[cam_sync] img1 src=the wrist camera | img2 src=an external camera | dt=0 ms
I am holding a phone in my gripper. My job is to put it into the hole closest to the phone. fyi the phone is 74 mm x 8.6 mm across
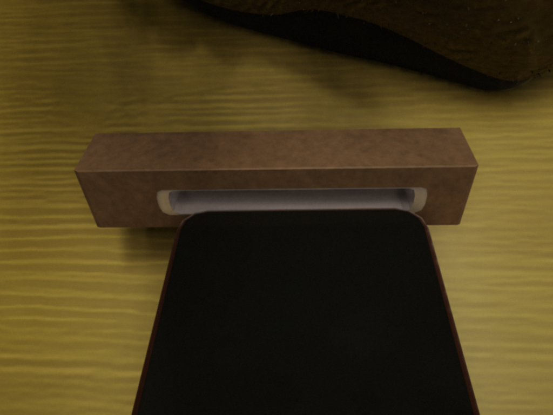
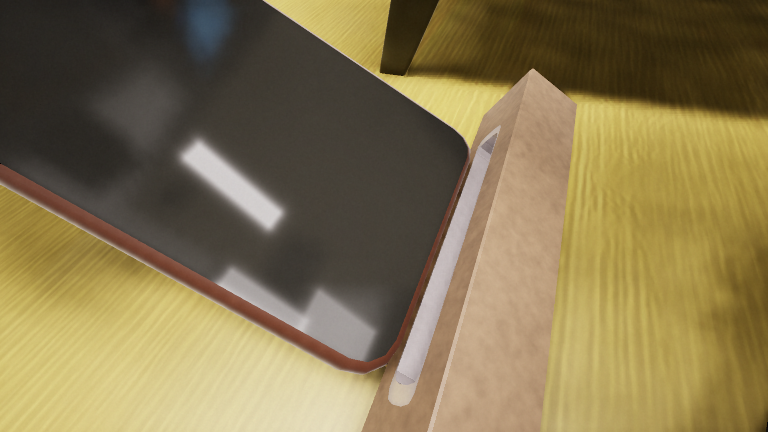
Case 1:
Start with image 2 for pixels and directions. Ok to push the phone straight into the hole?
Not yet. Swing the phone's tail end 3° to the near side, pivoting on its leading end. Move the phone 4.7 mm toward the top of the picture and 1.2 mm to the near side. Then slide it straight in.
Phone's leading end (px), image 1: [300, 215]
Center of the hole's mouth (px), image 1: [290, 201]
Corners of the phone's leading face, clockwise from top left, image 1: [193, 208], [410, 205], [406, 223], [197, 225]
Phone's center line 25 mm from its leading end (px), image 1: [301, 282]
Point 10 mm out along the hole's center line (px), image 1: [290, 224]
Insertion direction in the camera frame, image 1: [0.03, -0.67, 0.74]
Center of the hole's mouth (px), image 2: [456, 230]
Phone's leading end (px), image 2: [437, 240]
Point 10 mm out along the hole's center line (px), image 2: [424, 209]
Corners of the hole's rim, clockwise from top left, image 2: [478, 147], [498, 130], [415, 386], [392, 383]
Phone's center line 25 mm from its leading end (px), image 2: [353, 188]
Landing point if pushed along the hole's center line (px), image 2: [444, 245]
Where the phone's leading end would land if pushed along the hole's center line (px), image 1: [300, 210]
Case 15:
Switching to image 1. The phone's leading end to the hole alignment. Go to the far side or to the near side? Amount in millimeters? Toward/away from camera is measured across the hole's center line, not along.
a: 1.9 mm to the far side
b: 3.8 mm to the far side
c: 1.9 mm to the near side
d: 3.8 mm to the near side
d
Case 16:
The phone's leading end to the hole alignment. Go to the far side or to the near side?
Near side
